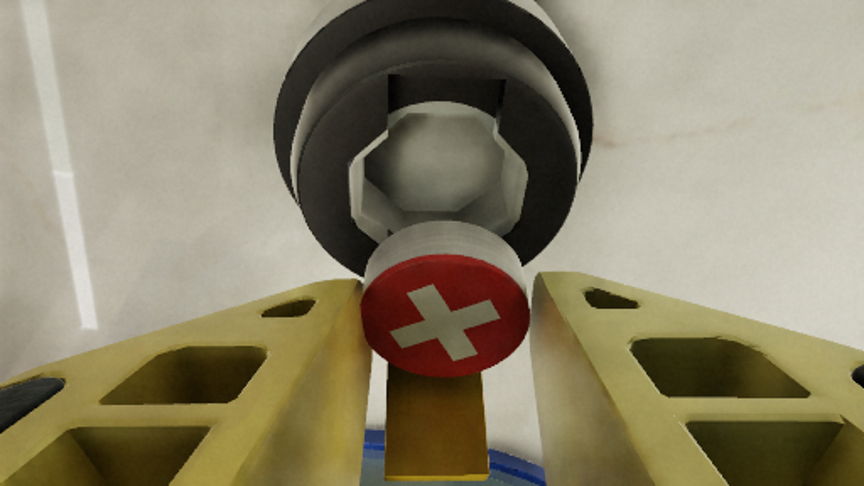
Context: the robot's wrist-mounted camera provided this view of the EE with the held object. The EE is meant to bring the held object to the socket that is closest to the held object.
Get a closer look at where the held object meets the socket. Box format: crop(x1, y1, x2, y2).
crop(260, 60, 660, 460)
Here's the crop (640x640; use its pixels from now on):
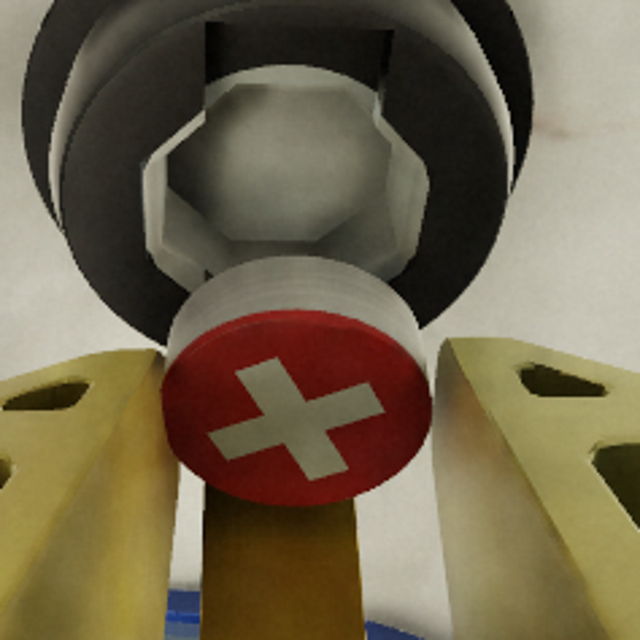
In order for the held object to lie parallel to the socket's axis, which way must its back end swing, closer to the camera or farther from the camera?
farther
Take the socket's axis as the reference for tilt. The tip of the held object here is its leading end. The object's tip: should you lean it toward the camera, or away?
toward
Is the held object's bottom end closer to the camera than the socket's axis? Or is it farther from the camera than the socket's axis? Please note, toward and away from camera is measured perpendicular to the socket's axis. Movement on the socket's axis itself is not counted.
farther
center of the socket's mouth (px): (285, 200)
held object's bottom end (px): (294, 354)
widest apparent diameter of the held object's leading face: 254 px
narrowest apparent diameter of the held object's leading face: 186 px
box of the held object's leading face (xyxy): [168, 253, 422, 439]
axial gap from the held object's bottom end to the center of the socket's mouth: 11.6 mm
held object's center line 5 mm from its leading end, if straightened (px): (298, 397)
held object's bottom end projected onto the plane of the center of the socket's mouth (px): (288, 271)
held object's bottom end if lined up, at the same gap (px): (292, 282)
